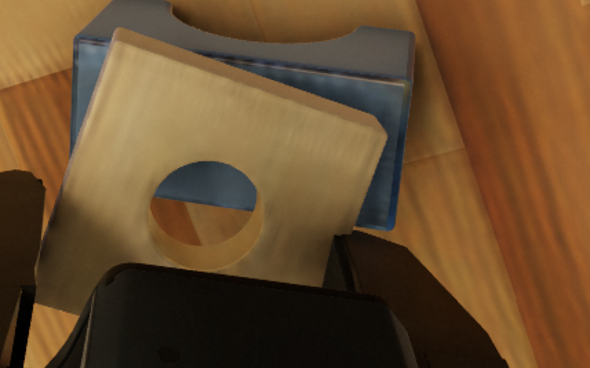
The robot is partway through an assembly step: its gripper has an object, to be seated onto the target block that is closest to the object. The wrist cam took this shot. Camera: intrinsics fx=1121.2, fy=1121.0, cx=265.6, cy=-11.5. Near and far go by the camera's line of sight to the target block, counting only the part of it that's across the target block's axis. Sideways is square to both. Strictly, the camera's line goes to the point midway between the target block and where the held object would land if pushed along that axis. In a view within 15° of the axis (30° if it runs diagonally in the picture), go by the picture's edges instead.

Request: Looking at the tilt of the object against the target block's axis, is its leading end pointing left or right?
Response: Left
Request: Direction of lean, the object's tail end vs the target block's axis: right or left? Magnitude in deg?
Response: 10.9° right
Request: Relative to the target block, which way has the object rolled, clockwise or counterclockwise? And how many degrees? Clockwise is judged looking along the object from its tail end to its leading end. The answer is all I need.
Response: 15.1° clockwise
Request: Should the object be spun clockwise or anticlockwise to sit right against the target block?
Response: anticlockwise
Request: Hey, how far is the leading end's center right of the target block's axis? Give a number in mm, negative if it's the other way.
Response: -0.2
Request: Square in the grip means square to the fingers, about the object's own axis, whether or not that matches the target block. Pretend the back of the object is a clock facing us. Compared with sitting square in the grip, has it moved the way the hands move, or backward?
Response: It has moved the way the hands move, 9.2°.
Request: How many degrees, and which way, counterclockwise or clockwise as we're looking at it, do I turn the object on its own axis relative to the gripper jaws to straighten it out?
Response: 9.2 degrees counterclockwise
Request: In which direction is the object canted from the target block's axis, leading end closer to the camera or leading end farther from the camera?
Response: Farther
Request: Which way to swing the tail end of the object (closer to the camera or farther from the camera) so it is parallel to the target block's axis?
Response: Farther
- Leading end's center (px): (205,192)
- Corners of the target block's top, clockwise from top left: (71,34), (414,78), (394,236), (65,187)
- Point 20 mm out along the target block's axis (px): (210,183)
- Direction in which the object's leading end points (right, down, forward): [-0.10, -0.16, 0.98]
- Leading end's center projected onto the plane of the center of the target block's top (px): (231,137)
